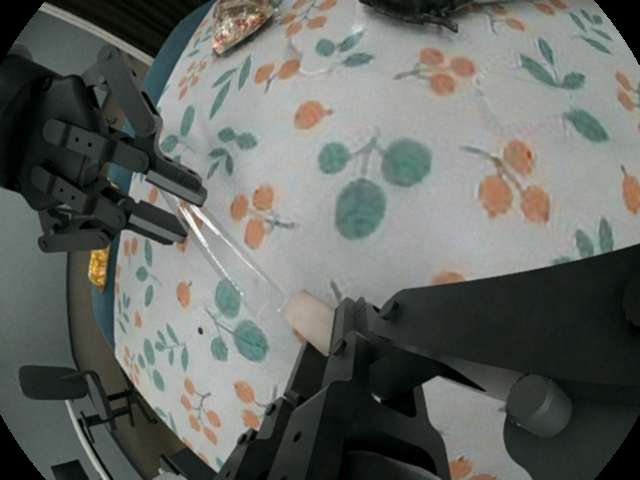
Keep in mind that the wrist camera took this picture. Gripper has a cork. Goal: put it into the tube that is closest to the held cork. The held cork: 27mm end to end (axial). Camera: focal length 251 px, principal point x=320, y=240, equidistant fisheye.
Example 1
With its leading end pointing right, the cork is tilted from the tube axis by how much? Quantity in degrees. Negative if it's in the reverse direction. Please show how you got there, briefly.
Leading end at x=293, y=302
20 mm back along its center line: x=327, y=329
If it were straight, that would be at x=324, y=333
The difference has a component of 4.2 px right
At about 2.3 px/mm, that's 4.2 / 2.3 = 1.8 mm
Its tail end leans asin(1.8 / 20) = 5° that way, so its leading end points left
=> -5
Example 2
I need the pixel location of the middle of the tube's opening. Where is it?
x=273, y=308
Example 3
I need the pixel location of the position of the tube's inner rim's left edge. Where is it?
x=259, y=321
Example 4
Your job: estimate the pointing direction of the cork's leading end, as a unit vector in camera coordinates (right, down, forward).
[-0.77, -0.53, 0.36]
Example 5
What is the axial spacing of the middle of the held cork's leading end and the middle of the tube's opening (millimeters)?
4.6
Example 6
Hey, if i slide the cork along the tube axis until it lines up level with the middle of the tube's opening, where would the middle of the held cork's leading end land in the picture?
x=286, y=295
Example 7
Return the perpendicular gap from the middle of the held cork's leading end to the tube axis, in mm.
8.4
